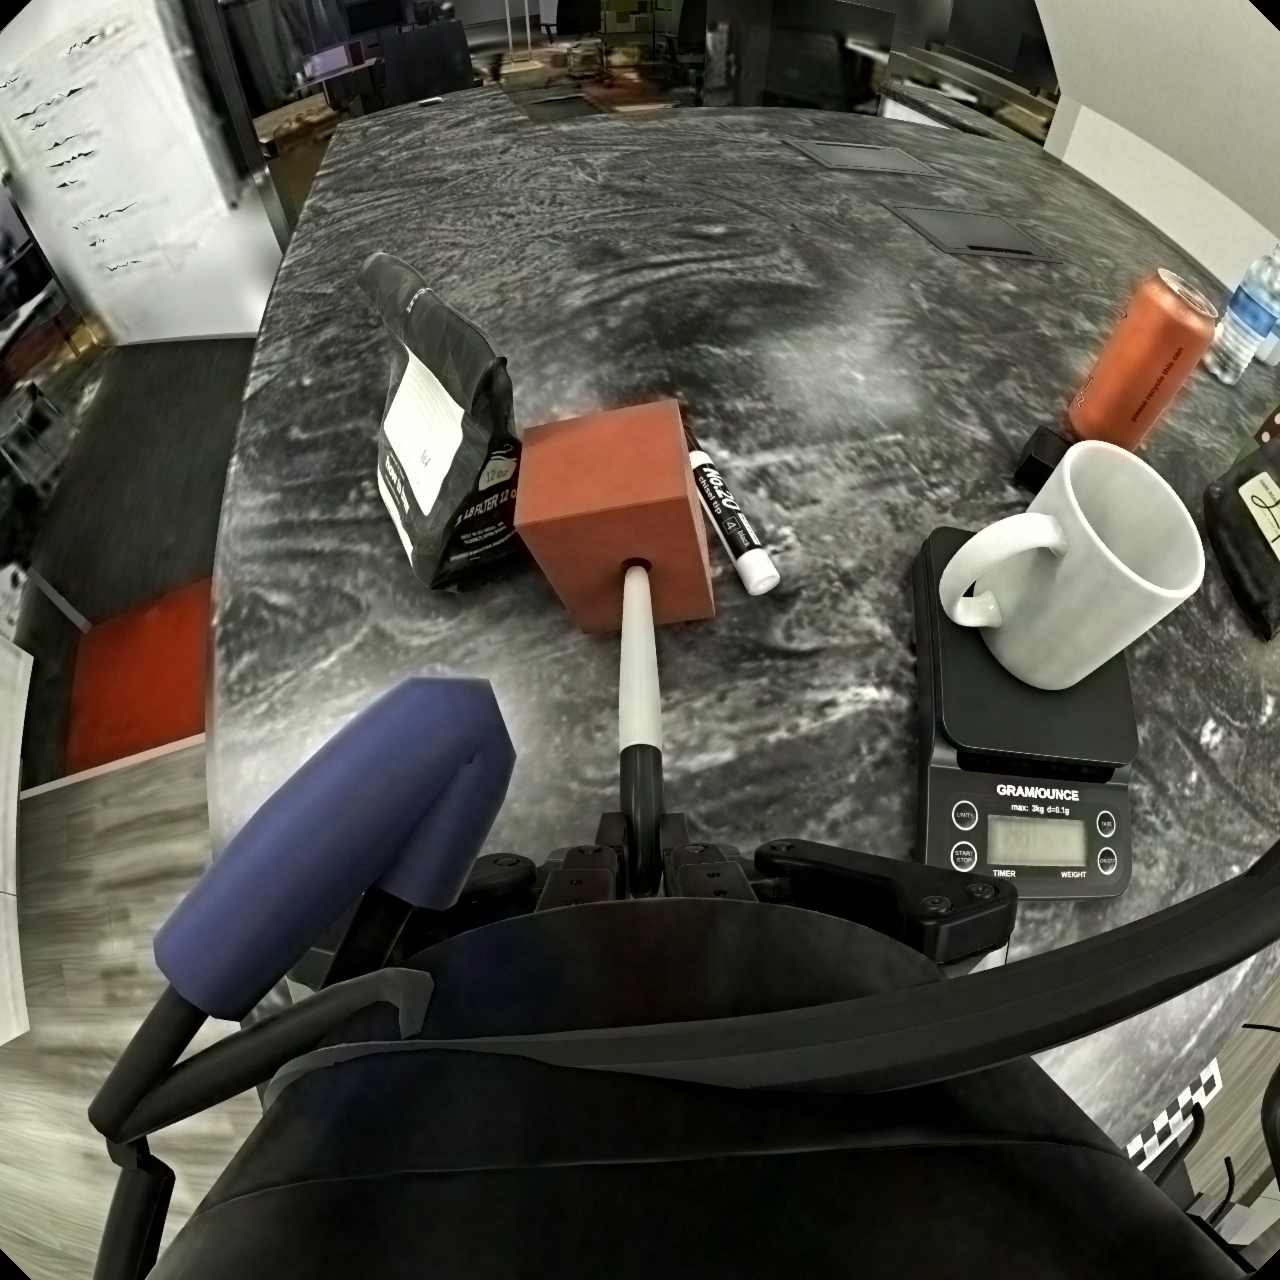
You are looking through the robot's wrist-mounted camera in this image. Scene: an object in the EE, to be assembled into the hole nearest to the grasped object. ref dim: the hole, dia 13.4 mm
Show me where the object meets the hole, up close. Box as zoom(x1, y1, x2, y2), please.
zoom(560, 540, 700, 680)
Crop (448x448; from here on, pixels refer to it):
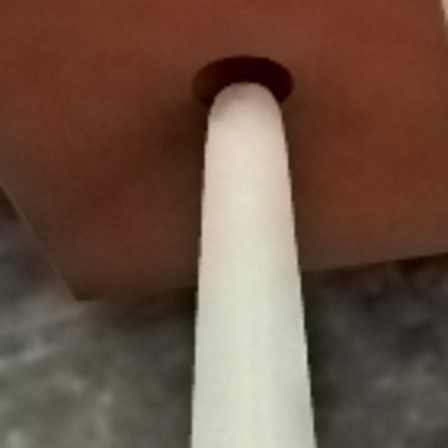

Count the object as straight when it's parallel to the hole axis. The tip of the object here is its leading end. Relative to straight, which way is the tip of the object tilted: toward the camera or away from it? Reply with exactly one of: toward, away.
away

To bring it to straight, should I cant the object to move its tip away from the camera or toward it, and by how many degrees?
Tip toward the camera, 14°

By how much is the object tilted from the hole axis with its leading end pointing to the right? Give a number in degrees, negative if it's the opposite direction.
1
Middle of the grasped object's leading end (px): [244, 97]
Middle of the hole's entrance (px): [242, 85]
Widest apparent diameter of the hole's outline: 102 px
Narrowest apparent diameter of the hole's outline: 57 px
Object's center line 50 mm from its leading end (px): [251, 397]
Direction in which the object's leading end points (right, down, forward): [-0.02, -0.75, 0.66]
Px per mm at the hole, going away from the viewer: 4.3
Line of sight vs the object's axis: 42 deg
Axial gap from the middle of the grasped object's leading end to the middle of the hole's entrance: 2 mm
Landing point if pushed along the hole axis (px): [244, 86]
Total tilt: 14 deg
